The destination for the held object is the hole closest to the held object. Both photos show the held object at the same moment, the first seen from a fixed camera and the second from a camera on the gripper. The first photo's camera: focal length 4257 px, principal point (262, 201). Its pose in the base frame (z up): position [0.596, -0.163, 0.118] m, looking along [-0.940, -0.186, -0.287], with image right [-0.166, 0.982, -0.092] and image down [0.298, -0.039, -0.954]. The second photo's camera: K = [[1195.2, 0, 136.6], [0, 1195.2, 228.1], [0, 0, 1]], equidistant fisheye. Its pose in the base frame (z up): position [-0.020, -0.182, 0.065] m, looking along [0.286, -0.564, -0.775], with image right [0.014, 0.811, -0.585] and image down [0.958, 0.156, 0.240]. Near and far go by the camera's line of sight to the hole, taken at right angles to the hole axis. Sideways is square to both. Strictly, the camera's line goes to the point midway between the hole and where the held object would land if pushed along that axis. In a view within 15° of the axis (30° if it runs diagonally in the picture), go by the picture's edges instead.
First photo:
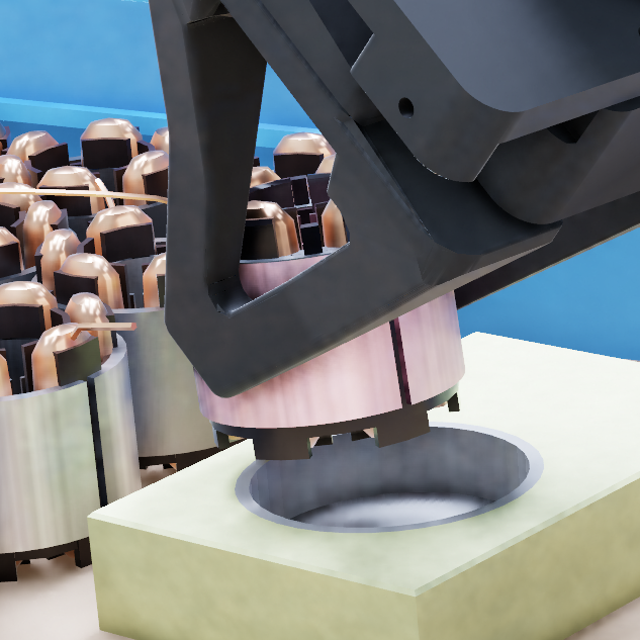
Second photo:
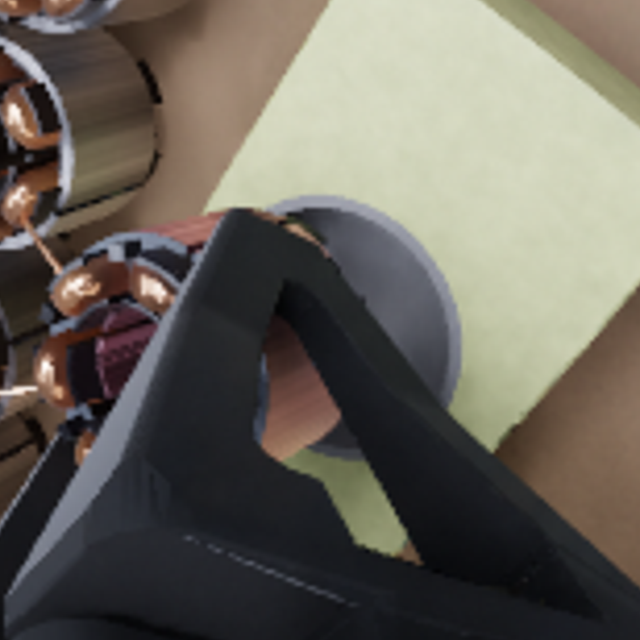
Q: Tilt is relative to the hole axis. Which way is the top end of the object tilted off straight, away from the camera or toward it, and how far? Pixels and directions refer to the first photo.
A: Away from the camera, 5 degrees
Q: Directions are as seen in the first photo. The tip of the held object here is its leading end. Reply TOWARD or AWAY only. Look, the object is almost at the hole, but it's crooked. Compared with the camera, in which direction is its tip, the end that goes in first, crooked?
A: TOWARD
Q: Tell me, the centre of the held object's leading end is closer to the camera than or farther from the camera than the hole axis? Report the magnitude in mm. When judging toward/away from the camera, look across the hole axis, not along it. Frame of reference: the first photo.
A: Farther, 3.2 mm
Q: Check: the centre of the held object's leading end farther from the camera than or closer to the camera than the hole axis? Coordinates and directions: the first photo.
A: Farther
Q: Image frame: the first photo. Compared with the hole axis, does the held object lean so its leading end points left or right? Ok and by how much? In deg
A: Right, 3°
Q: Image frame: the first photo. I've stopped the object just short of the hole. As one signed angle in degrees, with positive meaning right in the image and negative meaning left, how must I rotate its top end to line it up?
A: 3°
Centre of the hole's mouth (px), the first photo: (389, 475)
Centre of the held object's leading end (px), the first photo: (337, 422)
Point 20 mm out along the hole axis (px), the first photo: (377, 339)
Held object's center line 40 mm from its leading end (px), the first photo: (294, 144)
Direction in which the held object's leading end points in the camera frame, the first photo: [0.15, 0.97, 0.20]
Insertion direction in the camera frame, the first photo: [0.09, 0.95, 0.29]
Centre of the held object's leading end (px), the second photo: (270, 325)
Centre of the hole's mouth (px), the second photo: (332, 331)
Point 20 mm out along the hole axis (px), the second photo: (267, 375)
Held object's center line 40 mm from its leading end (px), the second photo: (92, 393)
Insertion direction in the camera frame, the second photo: [0.58, -0.24, 0.78]
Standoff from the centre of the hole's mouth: 7.2 mm
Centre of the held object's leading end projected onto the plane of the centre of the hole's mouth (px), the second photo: (293, 310)
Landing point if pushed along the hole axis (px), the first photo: (342, 471)
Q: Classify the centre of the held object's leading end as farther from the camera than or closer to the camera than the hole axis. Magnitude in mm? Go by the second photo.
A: Farther, 4.0 mm
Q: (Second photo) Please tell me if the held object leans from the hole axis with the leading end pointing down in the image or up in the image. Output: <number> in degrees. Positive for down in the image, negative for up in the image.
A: 6
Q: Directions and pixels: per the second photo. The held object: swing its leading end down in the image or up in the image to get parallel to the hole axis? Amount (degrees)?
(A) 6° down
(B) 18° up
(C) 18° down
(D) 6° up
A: D
